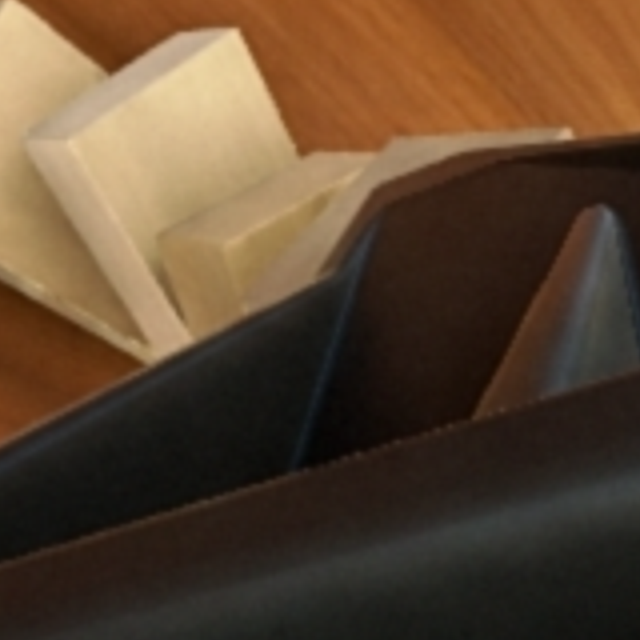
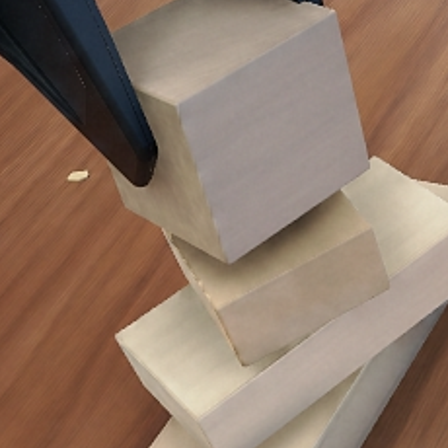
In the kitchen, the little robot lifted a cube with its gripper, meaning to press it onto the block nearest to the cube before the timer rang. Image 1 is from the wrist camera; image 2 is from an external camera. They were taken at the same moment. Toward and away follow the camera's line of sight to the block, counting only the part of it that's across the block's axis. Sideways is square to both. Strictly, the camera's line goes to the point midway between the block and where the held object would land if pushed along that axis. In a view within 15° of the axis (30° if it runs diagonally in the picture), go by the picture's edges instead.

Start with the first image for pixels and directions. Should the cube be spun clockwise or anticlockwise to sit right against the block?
clockwise

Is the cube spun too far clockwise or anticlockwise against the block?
anticlockwise

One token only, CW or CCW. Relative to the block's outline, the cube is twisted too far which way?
CCW

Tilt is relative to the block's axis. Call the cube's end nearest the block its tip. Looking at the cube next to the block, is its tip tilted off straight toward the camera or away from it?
Its tip is tilted off away from the camera.

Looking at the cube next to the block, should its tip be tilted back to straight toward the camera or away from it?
Its tip should be tilted back toward the camera.
